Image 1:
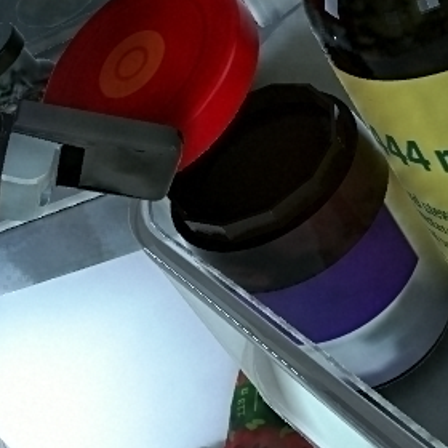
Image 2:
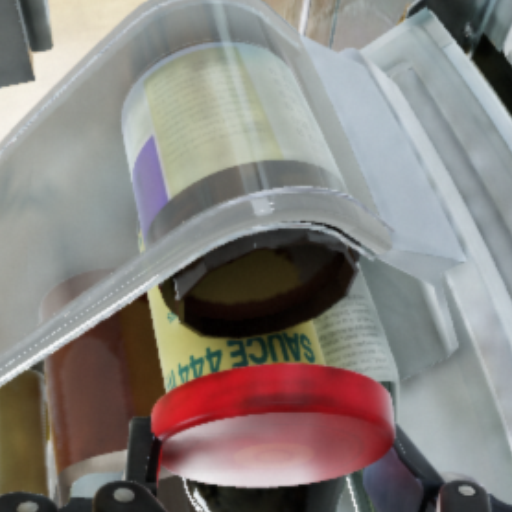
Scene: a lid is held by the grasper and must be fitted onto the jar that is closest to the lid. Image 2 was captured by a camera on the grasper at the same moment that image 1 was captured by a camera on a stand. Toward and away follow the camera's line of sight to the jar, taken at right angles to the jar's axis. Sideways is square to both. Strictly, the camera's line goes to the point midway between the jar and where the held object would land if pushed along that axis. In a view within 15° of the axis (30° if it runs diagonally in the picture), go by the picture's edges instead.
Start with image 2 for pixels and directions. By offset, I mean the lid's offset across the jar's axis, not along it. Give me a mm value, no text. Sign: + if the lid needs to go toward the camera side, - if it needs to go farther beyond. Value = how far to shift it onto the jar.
-9.6
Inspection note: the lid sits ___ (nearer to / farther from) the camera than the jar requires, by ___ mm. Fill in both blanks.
Nearer to, 9.6 mm
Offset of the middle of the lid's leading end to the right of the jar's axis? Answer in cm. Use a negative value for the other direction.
-0.84
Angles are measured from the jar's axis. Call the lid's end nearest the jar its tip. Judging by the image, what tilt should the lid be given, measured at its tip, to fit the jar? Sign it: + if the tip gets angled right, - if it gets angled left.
-10°
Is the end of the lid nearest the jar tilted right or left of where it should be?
right
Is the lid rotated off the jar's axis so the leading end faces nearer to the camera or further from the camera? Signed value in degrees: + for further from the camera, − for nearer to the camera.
7
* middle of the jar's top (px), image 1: (248, 149)
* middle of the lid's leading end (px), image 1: (156, 86)
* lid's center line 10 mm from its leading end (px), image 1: (133, 65)
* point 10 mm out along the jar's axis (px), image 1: (232, 126)
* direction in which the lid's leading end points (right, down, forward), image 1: [0.54, 0.51, 0.67]
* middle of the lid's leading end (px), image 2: (272, 417)
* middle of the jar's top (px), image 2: (269, 297)
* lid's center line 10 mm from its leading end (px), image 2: (273, 452)
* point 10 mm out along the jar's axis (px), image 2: (278, 326)
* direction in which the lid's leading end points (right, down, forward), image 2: [0.03, -0.86, 0.50]
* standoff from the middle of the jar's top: 3.89 cm
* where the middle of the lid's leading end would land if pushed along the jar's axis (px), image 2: (238, 291)
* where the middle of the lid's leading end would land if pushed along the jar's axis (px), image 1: (224, 181)
